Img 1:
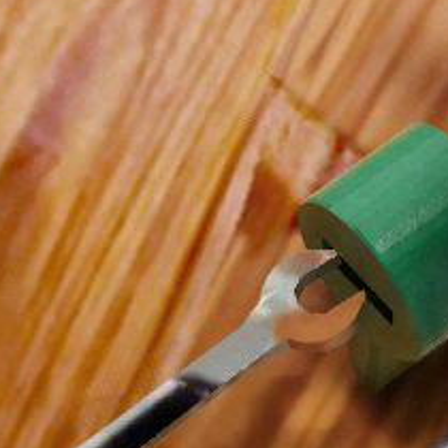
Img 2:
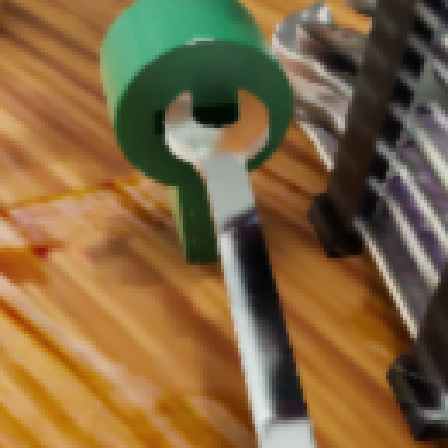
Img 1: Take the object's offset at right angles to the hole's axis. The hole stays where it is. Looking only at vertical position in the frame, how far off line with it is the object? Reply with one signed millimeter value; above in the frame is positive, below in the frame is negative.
+1.6 mm
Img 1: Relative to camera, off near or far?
Near
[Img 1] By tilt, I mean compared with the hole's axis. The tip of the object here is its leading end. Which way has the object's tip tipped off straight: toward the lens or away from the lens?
Toward the lens, by 9.4°.
